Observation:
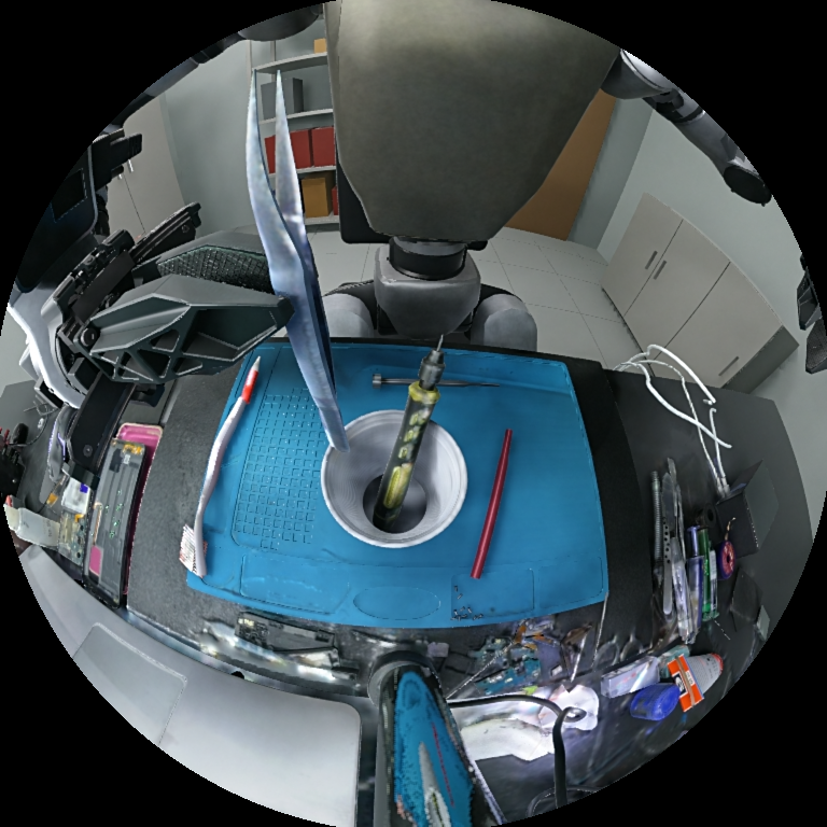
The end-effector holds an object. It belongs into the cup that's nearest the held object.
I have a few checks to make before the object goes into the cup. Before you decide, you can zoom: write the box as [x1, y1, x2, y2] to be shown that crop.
[160, 270, 550, 660]
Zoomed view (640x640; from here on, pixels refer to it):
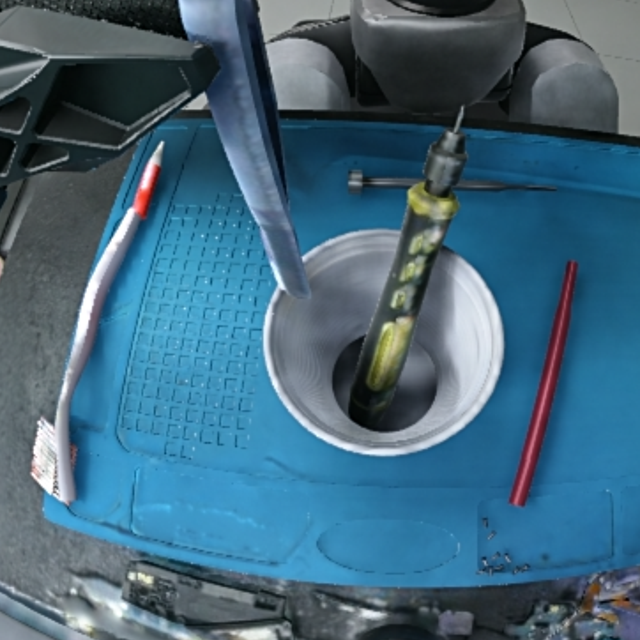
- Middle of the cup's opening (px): (383, 331)
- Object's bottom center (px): (298, 296)
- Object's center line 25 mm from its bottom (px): (285, 257)
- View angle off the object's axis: 24°
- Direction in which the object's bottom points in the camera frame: [-0.09, 0.50, 0.86]
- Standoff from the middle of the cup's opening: 1.6 mm
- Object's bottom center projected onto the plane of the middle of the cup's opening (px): (299, 298)
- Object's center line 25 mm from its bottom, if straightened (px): (283, 256)
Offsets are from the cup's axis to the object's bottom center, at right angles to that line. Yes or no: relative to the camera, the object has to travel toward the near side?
Yes
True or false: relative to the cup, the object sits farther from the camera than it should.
True
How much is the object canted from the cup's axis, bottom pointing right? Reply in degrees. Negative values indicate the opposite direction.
-1
